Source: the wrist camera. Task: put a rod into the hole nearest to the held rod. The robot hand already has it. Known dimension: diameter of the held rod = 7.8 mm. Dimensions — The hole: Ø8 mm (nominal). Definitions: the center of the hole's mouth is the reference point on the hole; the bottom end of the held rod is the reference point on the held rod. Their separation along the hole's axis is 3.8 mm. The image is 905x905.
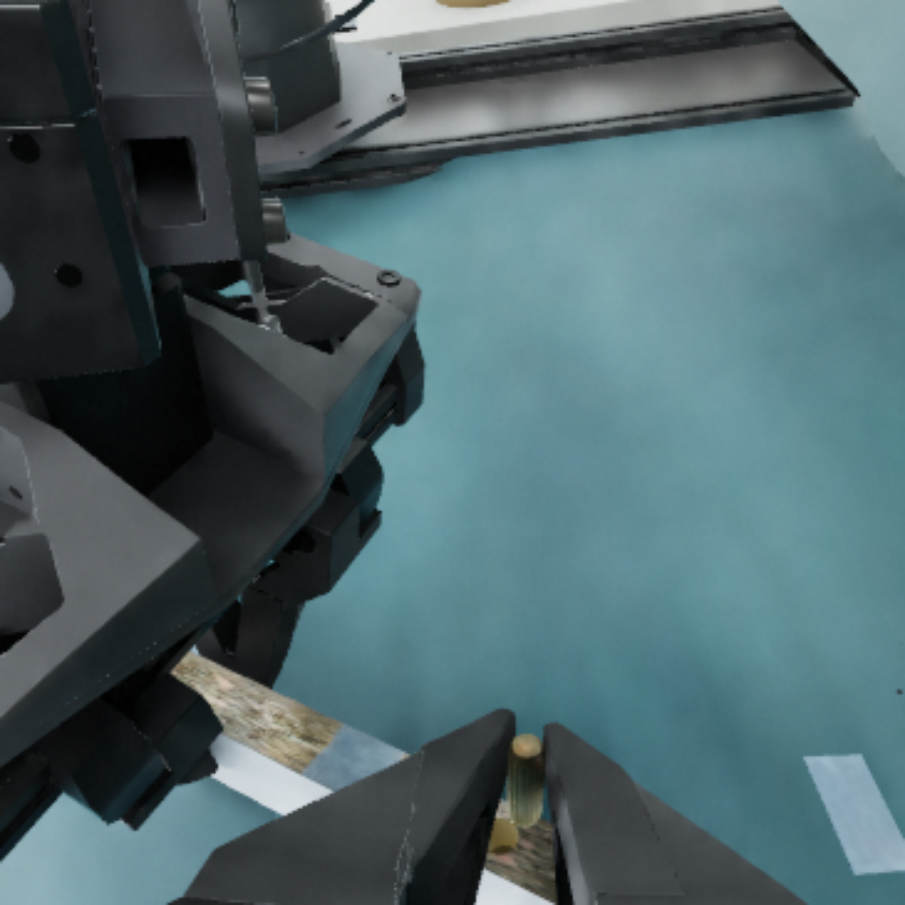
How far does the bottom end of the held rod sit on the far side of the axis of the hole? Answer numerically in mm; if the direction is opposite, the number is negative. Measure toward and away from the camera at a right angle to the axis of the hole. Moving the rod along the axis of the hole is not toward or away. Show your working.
Bottom at (524, 815), hole at (500, 836)
Gap along the axis ≈ 3.8 mm
Pushed straight in, it lands at (524, 821)
Its miss has a component of 11.3 px away from the camera
Scale that way ≈ 4.48 px/mm
Offset = 11.3 / 4.48 = 2.5 mm
=> 2.5
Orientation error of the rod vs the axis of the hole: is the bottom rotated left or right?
Left
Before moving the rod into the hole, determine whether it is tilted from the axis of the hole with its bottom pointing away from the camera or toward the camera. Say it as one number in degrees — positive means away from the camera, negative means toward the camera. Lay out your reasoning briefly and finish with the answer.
If it were straight, the rod would be seen about 21° from end-on
It's seen about 33° from end-on
Its rear end leans 33 - 21 = 12° away from the camera, so its bottom points toward the camera
=> -12
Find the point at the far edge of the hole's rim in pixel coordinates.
(498, 818)
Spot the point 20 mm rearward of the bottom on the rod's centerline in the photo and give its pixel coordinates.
(526, 759)
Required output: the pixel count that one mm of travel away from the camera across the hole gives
4.5
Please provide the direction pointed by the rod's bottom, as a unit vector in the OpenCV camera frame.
[0.01, 0.78, 0.62]
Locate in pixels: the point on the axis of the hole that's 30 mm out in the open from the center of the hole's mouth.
(490, 780)
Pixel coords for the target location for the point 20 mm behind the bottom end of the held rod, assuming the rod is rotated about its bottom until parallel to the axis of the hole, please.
(520, 777)
